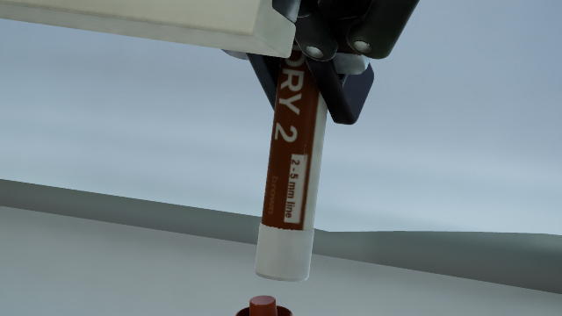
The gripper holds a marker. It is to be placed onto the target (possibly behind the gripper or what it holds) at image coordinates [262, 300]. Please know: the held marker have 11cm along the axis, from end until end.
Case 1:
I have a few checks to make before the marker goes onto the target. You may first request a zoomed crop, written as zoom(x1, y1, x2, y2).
zoom(200, 166, 350, 316)
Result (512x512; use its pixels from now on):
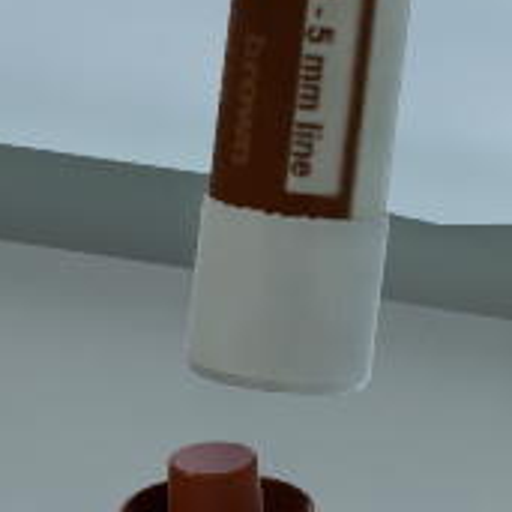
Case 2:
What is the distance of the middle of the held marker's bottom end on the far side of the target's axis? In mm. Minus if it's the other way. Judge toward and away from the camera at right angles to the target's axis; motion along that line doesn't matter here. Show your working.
Bottom at (276, 376), target at (212, 457)
Gap along the axis ≈ 4.7 mm
Pushed straight on, it lands at (278, 422)
Its miss has a component of 31.3 px farther from the camera
Scale that way ≈ 4.06 px/mm
Offset = 31.3 / 4.06 = 7.7 mm
Final answer: +7.7
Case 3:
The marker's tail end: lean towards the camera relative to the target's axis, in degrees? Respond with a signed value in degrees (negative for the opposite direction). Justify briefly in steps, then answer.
If it were straight, the marker would be seen about 68° from end-on
It's seen about 80° from end-on
Its tail end leans 80 - 68 = 12° farther from the camera, so its bottom points closer to the camera
Final answer: -12
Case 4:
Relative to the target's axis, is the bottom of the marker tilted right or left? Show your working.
Bottom at (276, 376)
30 mm back along its center line: (311, 65)
If it were straight, that would be at (260, 78)
The difference has a component of 52.0 px right
At about 10.65 px/mm, that's 52.0 / 10.65 = 4.9 mm
Its tail end leans asin(4.9 / 30) = 9° that way, so its bottom points left
Final answer: Left
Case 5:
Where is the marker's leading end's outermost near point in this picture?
(280, 394)
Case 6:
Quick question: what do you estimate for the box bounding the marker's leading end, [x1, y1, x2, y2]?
[183, 357, 368, 396]
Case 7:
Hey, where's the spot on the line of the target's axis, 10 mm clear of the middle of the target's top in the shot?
(206, 358)
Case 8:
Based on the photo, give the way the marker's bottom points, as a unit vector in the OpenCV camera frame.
[-0.11, 0.99, 0.12]
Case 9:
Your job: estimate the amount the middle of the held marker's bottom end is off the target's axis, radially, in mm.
10.1
